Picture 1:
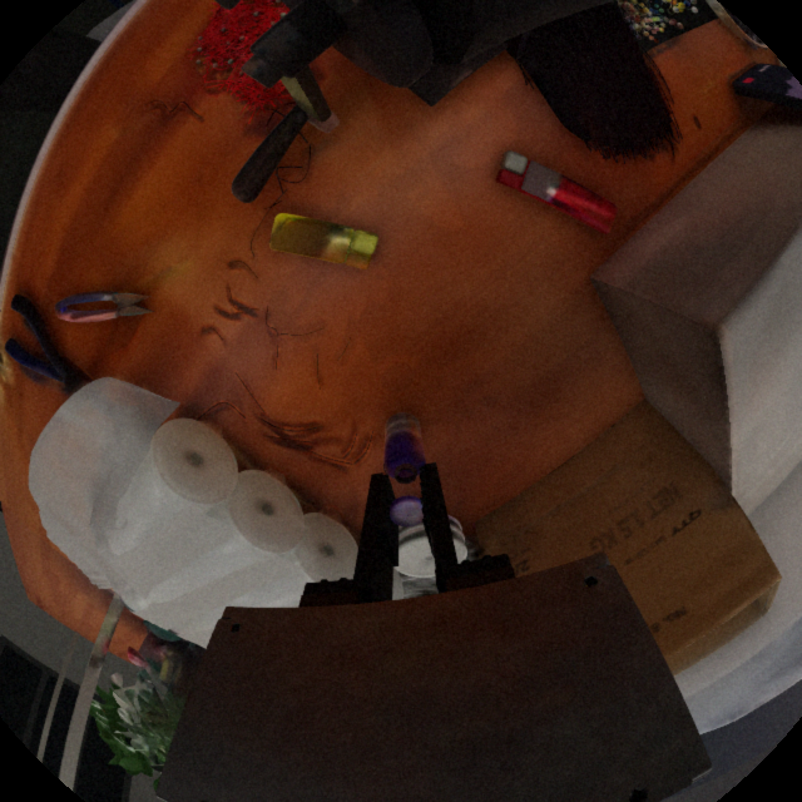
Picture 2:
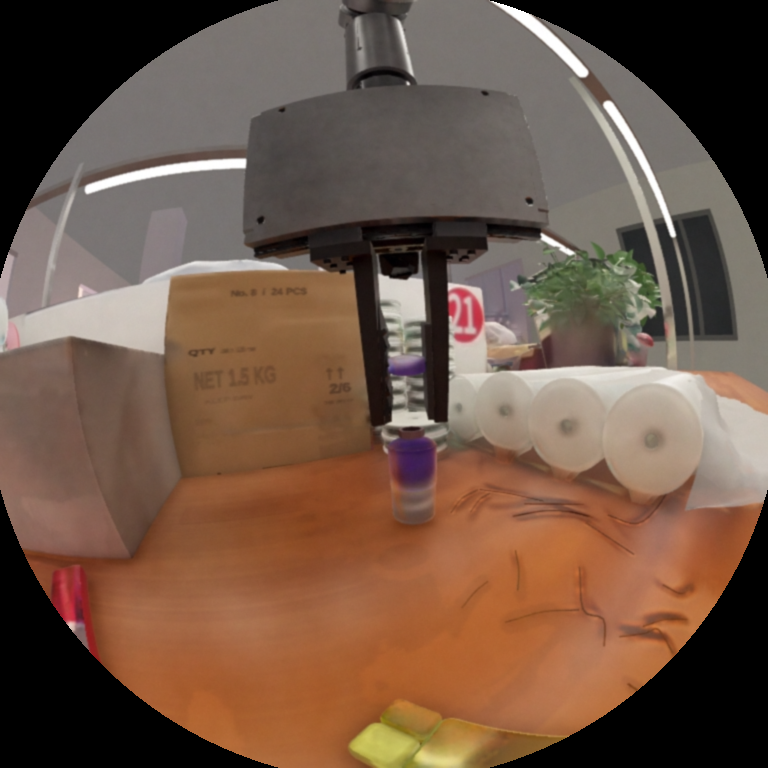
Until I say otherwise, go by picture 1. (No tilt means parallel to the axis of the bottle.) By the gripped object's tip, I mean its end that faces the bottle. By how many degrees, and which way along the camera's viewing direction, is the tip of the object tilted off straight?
13° away from the camera

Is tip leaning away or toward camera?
away

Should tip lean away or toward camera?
toward

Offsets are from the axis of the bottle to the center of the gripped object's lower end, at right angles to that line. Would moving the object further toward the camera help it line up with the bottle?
No
